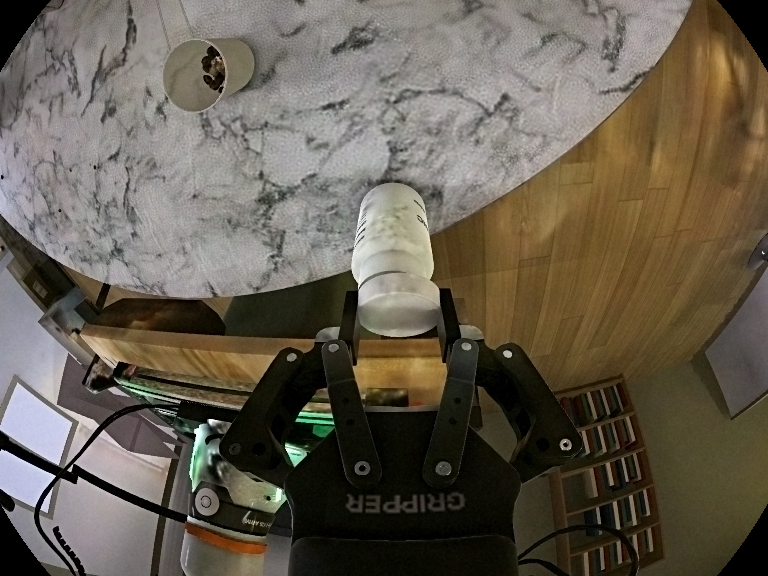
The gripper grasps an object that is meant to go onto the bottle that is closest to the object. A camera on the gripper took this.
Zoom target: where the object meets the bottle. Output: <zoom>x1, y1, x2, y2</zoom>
<zoom>300, 220, 460, 380</zoom>
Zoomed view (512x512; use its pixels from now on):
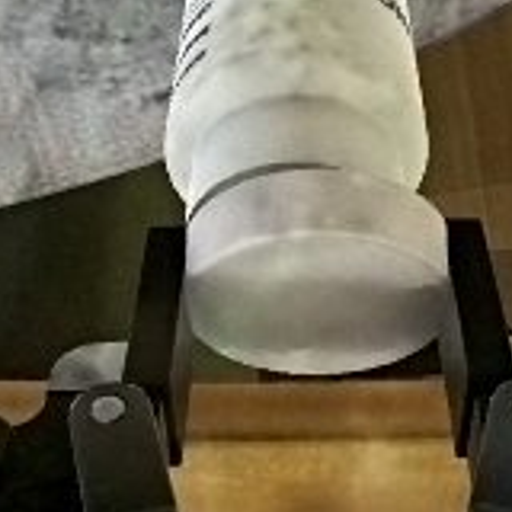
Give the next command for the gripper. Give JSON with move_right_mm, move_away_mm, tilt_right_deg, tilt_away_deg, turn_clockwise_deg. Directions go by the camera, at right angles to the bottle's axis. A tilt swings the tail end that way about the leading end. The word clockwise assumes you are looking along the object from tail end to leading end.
{"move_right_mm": -3.6, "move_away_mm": 2.5, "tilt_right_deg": 0, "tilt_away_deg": -8, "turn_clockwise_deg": 0}
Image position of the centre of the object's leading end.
(316, 251)
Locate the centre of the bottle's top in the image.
(296, 244)
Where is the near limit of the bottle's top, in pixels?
(295, 160)
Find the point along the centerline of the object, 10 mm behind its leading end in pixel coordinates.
(317, 299)
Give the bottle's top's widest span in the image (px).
224 px
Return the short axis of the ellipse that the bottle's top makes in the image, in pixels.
150 px
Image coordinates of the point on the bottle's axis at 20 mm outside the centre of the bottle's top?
(296, 332)
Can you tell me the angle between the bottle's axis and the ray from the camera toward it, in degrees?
48°
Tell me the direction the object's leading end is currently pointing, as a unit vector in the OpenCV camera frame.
[0.02, -0.81, 0.59]
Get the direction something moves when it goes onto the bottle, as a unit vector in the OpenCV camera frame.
[0.02, -0.72, 0.69]
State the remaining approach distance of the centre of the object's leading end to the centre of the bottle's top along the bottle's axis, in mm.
4.0 mm
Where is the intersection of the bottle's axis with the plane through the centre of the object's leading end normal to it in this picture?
(296, 260)
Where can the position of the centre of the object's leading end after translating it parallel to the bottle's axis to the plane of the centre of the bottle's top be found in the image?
(316, 234)
